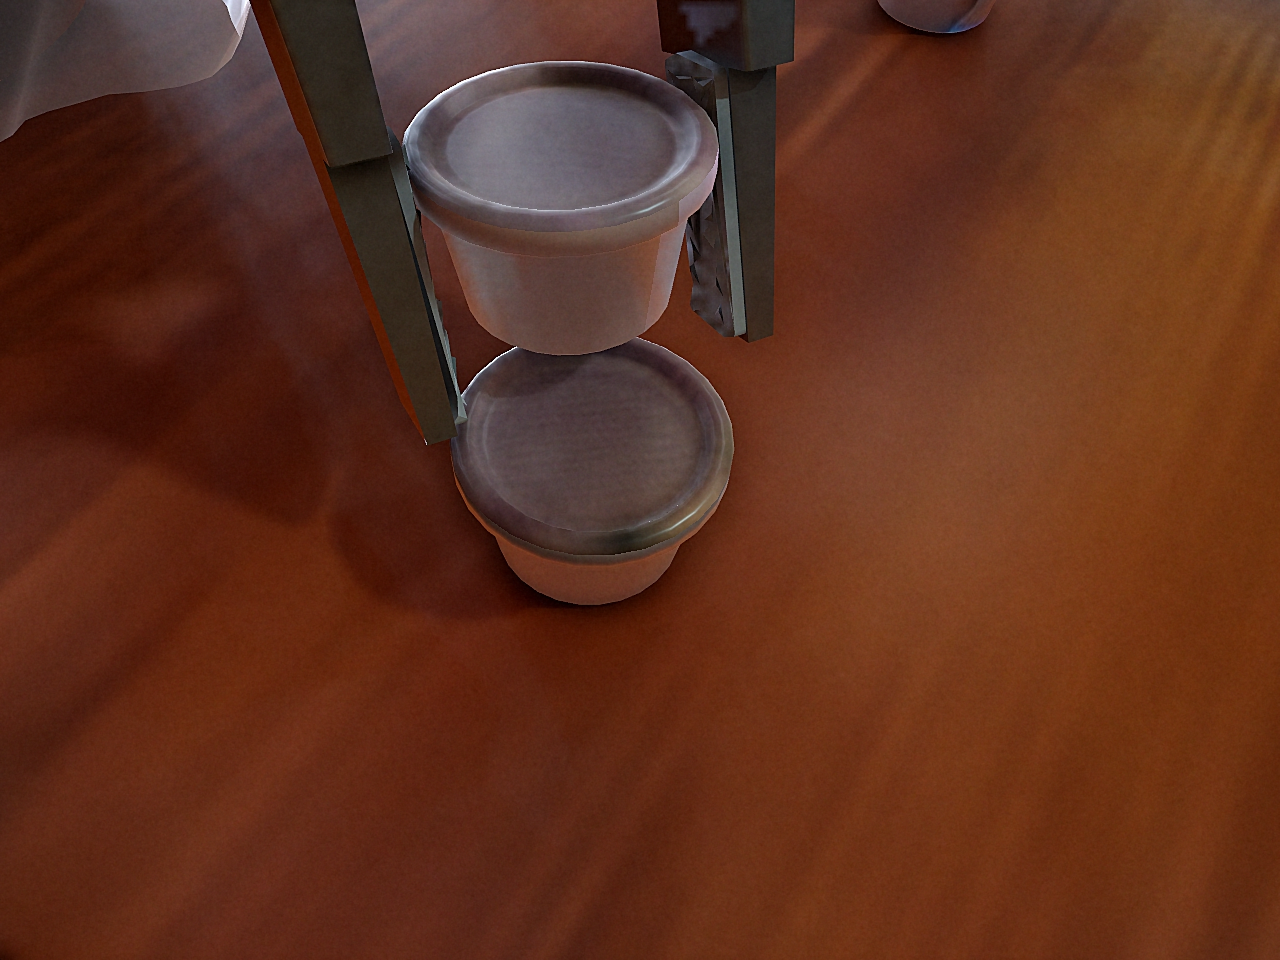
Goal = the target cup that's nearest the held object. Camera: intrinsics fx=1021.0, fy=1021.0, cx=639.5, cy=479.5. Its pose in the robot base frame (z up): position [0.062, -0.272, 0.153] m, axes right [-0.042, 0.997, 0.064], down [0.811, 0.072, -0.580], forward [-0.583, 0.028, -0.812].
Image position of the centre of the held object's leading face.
x=569, y=292
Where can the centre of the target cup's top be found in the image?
x=593, y=429
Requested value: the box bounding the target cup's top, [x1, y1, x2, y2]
[449, 326, 734, 551]
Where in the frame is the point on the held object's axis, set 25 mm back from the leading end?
x=560, y=138
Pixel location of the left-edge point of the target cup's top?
x=448, y=425
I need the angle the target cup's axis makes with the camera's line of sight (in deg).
38.3°
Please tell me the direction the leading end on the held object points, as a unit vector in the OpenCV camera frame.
[-0.01, 0.66, 0.75]
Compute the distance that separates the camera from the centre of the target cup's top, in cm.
14.7 cm
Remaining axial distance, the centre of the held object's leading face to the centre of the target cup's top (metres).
0.0082 m
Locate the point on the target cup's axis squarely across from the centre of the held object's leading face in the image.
x=594, y=393
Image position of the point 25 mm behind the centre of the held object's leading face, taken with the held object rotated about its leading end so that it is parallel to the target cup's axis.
x=570, y=150
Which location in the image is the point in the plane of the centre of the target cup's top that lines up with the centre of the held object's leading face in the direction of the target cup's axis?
x=568, y=330
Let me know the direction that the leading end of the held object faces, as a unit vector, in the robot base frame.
[0.10, 0.06, -0.99]
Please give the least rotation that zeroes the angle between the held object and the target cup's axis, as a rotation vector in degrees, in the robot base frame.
[-4, 6, 0]
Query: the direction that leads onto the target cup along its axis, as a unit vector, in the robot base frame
[0.00, 0.00, -1.00]
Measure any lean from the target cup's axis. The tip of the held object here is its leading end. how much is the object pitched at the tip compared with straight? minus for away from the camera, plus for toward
+6.1°
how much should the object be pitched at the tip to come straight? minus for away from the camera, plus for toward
-6.1°
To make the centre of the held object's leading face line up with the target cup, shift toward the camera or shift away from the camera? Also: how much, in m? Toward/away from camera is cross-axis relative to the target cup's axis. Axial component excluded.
toward, 0.0194 m
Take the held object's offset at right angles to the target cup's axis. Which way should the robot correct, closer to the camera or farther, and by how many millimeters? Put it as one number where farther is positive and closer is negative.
-19.4 mm
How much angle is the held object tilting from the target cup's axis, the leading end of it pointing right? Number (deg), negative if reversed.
+3.2
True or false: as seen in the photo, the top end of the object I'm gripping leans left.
True
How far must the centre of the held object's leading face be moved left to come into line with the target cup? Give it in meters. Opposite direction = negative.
-0.0040
